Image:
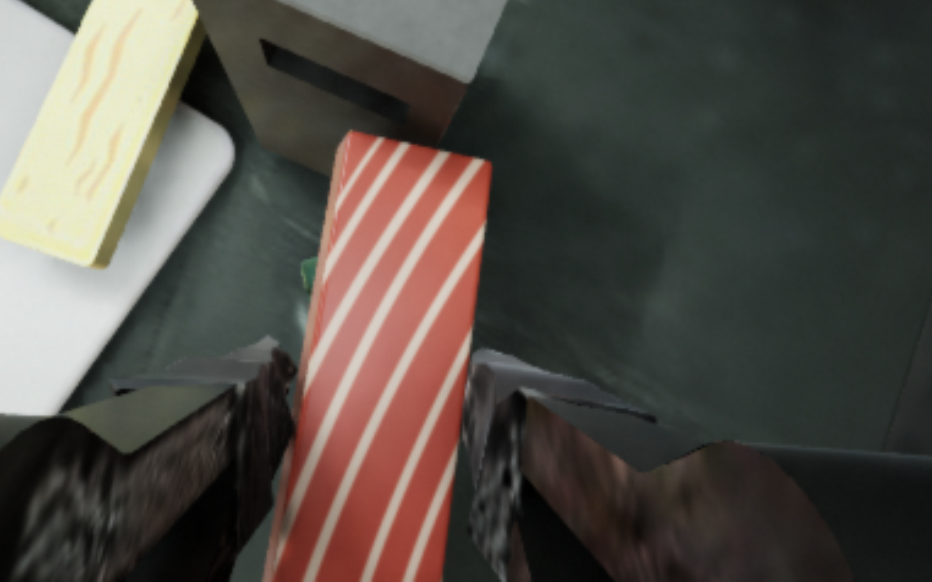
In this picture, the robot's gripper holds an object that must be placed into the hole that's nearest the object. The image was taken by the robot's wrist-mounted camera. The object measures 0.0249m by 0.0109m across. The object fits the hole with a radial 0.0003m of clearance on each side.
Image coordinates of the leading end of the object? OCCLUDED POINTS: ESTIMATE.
(414, 152)
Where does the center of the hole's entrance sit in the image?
(335, 83)
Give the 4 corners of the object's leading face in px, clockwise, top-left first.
(348, 127), (494, 160), (471, 173), (337, 144)
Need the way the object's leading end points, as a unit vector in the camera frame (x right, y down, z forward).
[0.15, -0.96, 0.22]
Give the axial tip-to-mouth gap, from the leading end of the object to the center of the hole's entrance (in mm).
3.5 mm
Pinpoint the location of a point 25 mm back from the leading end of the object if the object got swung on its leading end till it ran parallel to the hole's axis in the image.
(353, 288)
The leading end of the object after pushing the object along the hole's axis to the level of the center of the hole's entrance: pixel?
(422, 134)
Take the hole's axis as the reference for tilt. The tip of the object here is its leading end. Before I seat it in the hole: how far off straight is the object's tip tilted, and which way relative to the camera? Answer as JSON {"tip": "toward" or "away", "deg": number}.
{"tip": "away", "deg": 3}
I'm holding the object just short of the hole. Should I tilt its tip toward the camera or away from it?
Toward the camera.
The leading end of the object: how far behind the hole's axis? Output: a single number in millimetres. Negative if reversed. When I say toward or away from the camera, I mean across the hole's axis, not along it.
4.7
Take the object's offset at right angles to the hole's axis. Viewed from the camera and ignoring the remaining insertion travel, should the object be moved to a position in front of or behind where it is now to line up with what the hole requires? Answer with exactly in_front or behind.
in_front
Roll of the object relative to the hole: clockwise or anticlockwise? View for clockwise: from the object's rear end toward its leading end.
Clockwise
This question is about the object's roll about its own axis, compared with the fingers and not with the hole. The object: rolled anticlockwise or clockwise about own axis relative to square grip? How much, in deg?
Clockwise, 12 deg
